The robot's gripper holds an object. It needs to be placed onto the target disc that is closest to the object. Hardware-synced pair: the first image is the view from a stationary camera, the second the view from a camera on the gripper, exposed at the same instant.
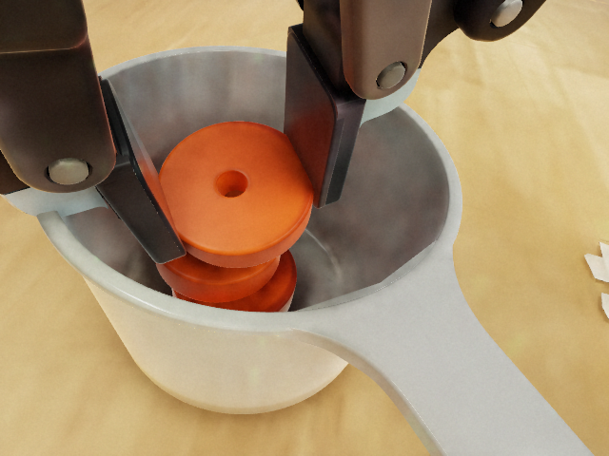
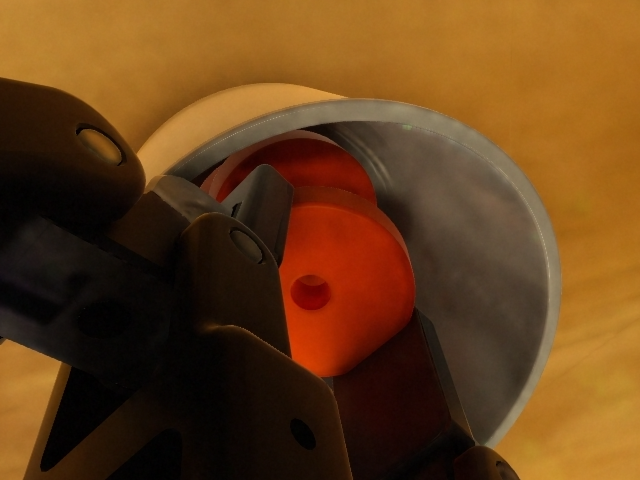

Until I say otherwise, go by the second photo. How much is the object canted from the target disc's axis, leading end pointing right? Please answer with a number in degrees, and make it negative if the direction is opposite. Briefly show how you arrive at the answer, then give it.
Leading end at (317, 272)
10 mm back along its center line: (316, 297)
If it were straight, that would be at (332, 295)
The difference has a component of 16.0 px left
At about 5.24 px/mm, that's 16.0 / 5.24 = 3.1 mm
Its back end leans asin(3.1 / 10) = 18° that way, so its leading end points right
Answer: +18

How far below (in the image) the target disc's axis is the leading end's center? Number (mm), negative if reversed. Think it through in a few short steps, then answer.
Leading end at (317, 272), target disc at (298, 223)
Gap along the axis ≈ 13.1 mm
Pushed straight on, it lands at (300, 246)
Its miss has a component of 23.8 px toward the bottom of the picture
Scale that way ≈ 4.27 px/mm
Offset = 23.8 / 4.27 = 5.6 mm
Answer: +5.6

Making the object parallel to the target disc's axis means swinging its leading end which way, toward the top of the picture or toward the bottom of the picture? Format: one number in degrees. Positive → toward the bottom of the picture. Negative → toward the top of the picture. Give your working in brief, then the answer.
Leading end at (317, 272)
10 mm back along its center line: (316, 297)
If it were straight, that would be at (332, 295)
The difference has a component of 0.5 px toward the bottom of the picture
At about 4.78 px/mm, that's 0.5 / 4.78 = 0.1 mm
Its back end leans asin(0.1 / 10) = 1° that way, so its leading end points toward the top of the picture
Answer: +1
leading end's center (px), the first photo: (240, 201)
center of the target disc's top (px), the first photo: (219, 228)
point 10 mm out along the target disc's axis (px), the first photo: (219, 203)
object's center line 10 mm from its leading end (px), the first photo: (236, 181)
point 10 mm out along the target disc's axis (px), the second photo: (311, 240)
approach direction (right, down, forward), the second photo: [-0.29, -0.38, 0.88]
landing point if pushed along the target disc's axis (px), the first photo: (238, 234)
